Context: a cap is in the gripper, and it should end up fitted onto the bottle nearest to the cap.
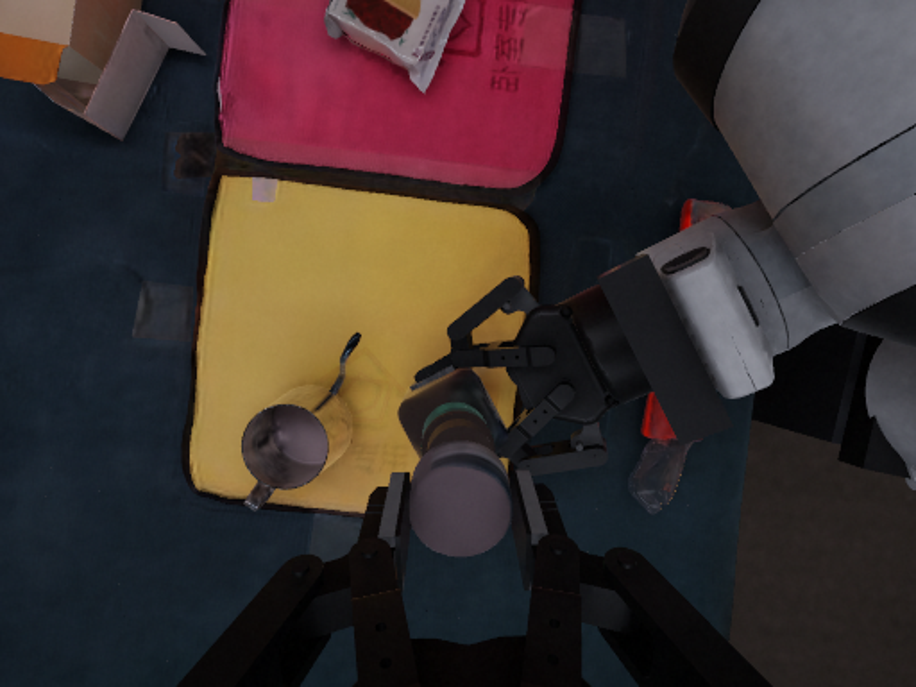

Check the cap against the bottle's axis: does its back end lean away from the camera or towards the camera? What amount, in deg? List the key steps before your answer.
Leading end at (460, 484)
20 mm back along its center line: (461, 512)
If it were straight, that would be at (462, 502)
The difference has a component of 10.5 px away from the camera
At about 2.71 px/mm, that's 10.5 / 2.71 = 3.9 mm
Its back end leans asin(3.9 / 20) = 11° that way, so its leading end points towards the camera
So: away, 11°
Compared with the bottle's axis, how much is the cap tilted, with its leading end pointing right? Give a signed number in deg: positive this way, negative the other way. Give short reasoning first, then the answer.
Leading end at (460, 484)
20 mm back along its center line: (461, 512)
If it were straight, that would be at (462, 502)
The difference has a component of 2.7 px left
At about 2.75 px/mm, that's 2.7 / 2.75 = 1.0 mm
Its back end leans asin(1.0 / 20) = 3° that way, so its leading end points right
So: +3
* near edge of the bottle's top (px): (455, 426)
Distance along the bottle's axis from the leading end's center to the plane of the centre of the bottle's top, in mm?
Unclear from this far: probably 13 to 37 mm. A closer look would settle it.
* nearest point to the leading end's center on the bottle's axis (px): (463, 479)
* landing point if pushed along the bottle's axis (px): (457, 464)
